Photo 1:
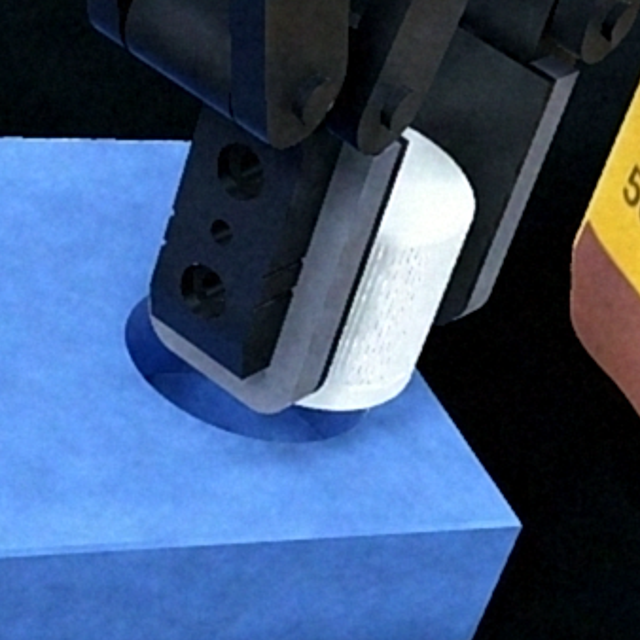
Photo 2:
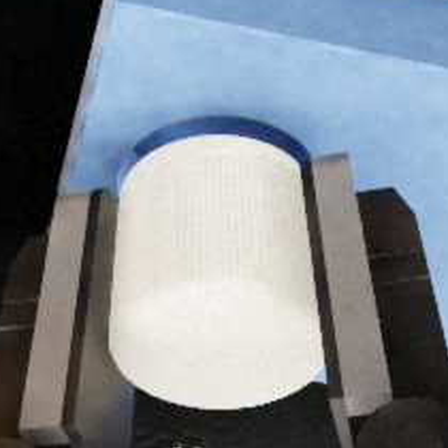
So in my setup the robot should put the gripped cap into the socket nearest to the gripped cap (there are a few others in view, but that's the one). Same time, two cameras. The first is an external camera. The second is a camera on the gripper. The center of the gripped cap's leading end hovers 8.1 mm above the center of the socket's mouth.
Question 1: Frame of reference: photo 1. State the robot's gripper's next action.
Move the gripped cap 0.46 cm left and 0.35 cm away from the camera. Then push it straight in.
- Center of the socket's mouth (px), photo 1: (249, 359)
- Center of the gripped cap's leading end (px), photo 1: (298, 335)
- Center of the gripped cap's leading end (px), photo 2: (217, 203)
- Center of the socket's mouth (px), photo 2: (218, 188)
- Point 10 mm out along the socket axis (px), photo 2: (219, 238)
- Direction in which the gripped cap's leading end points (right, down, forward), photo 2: [0.02, -0.63, 0.77]
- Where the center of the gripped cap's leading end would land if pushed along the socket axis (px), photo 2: (216, 163)
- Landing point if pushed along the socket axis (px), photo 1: (279, 387)
